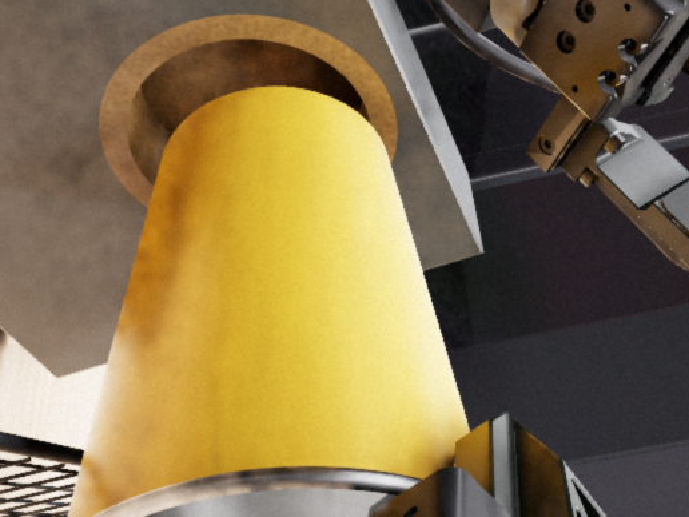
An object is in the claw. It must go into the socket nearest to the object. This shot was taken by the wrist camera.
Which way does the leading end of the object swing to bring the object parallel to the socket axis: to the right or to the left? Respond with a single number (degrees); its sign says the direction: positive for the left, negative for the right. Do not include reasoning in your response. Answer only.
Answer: -2
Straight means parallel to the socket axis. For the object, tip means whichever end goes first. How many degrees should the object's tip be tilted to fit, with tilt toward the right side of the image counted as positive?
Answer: 2°
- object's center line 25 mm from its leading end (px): (277, 240)
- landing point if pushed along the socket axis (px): (276, 149)
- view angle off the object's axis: 43°
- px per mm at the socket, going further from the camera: 2.9
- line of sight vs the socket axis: 41°
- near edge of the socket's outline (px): (253, 39)
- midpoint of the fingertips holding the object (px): (471, 447)
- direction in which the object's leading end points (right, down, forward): [-0.10, -0.70, 0.71]
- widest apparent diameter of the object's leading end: 222 px
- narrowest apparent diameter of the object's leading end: 163 px
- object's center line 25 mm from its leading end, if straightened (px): (275, 240)
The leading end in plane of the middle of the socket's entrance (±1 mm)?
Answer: no
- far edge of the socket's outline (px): (249, 224)
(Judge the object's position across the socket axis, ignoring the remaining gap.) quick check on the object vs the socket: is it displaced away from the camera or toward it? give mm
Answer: away from the camera, 2.8 mm
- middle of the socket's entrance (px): (251, 140)
